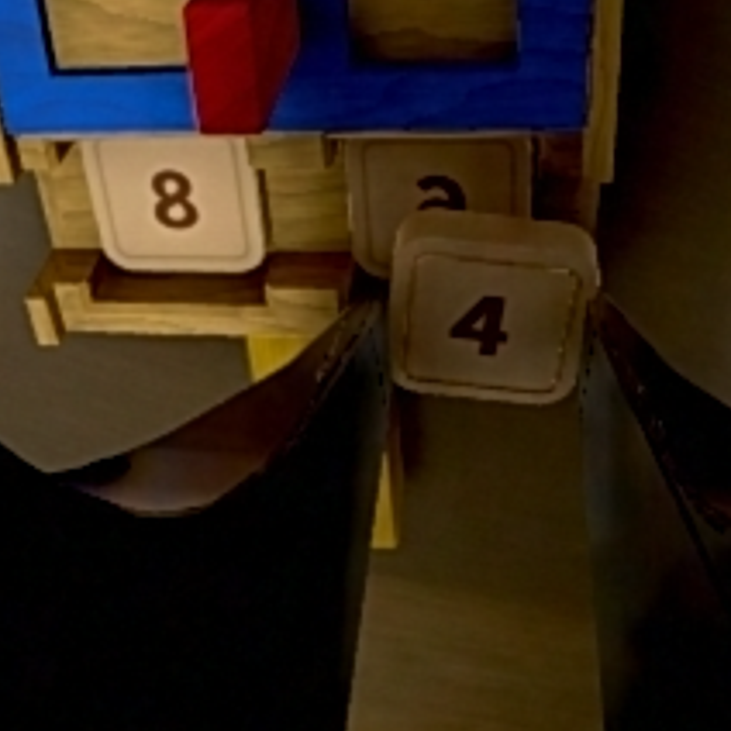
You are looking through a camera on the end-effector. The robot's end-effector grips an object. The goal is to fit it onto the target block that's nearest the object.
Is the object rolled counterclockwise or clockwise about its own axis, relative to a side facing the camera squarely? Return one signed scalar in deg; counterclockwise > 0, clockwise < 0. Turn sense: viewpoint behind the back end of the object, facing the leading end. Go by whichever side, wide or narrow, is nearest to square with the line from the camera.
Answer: -6.1
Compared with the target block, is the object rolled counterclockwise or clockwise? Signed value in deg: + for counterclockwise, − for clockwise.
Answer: -7.7
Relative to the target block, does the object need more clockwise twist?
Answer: No.
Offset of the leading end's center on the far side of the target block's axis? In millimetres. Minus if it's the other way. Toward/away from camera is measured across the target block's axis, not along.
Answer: 6.8
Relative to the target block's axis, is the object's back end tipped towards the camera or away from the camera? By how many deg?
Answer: 0.1° away
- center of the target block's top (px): (439, 205)
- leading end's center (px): (488, 294)
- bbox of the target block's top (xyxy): [339, 122, 534, 281]
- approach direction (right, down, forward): [0.00, -0.52, 0.86]
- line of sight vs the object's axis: 36.8°
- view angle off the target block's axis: 32.1°
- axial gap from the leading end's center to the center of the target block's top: 12.7 mm
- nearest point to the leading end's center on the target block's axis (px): (435, 253)
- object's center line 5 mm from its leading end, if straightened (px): (488, 315)
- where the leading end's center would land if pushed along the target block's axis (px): (489, 245)
